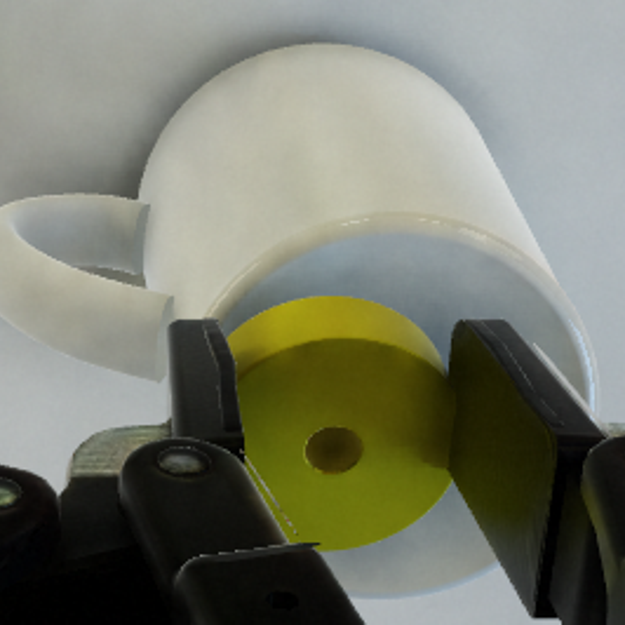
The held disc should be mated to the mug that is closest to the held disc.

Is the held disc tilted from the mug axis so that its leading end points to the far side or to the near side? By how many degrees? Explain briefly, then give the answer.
Leading end at (320, 402)
10 mm back along its center line: (332, 446)
If it were straight, that would be at (328, 434)
The difference has a component of 13.2 px to the far side
At about 6.72 px/mm, that's 13.2 / 6.72 = 2.0 mm
Its back end leans asin(2.0 / 10) = 12° that way, so its leading end points to the near side
Answer: Near side, 12°
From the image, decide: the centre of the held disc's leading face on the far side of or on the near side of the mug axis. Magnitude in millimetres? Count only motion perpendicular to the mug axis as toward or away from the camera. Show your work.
Leading end at (320, 402), mug at (386, 415)
Gap along the axis ≈ 10.0 mm
Pushed straight on, it lands at (313, 374)
Its miss has a component of 59.2 px to the near side
Scale that way ≈ 6.08 px/mm
Offset = 59.2 / 6.08 = 9.7 mm
Answer: Near side, 9.7 mm
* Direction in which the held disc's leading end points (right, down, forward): [-0.03, -0.45, 0.89]
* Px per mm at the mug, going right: 6.6
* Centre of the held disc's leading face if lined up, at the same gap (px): (397, 445)
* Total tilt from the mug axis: 11°
